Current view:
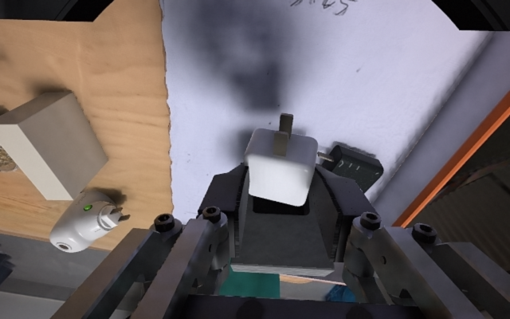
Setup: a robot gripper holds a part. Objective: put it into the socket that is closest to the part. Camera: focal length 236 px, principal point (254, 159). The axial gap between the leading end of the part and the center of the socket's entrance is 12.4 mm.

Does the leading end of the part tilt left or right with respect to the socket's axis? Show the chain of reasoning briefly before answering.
Leading end at (277, 186)
50 mm back along its center line: (283, 127)
If it were straight, that would be at (286, 134)
The difference has a component of 4.3 px left
At about 2.24 px/mm, that's 4.3 / 2.24 = 1.9 mm
Its back end leans asin(1.9 / 50) = 2° that way, so its leading end points right
Final answer: Right
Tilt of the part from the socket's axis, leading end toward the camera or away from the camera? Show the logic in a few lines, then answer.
Leading end at (277, 186)
50 mm back along its center line: (283, 127)
If it were straight, that would be at (286, 134)
The difference has a component of 7.1 px away from the camera
At about 1.69 px/mm, that's 7.1 / 1.69 = 4.2 mm
Its back end leans asin(4.2 / 50) = 5° that way, so its leading end points toward the camera
Final answer: Toward
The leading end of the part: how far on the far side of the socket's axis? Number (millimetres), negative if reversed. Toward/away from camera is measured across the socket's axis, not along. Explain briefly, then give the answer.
Leading end at (277, 186), socket at (280, 196)
Gap along the axis ≈ 12.4 mm
Pushed straight in, it lands at (276, 195)
Its miss has a component of 0.1 px away from the camera
Scale that way ≈ 1.38 px/mm
Offset = 0.1 / 1.38 = 0.1 mm
Final answer: 0.1
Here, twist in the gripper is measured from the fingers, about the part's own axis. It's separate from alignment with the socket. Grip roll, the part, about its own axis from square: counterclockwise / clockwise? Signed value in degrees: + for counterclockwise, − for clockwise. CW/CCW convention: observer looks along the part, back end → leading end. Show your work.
Across its leading end, its midline runs from (253, 181) to (303, 192)
Square in the fingers, that would run from (252, 186) to (303, 187)
So it's rolled about 13° clockwise
Final answer: -13
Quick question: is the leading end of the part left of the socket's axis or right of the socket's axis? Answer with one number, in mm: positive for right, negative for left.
-3.0
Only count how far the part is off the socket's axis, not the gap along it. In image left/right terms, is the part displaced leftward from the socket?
Yes
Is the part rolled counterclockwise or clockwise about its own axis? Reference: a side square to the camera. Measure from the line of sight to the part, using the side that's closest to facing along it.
Clockwise
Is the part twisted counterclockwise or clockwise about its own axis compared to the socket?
Clockwise
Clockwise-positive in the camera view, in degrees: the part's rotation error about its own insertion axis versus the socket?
13°
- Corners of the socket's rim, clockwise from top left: (253, 179), (307, 181), (310, 215), (251, 213)
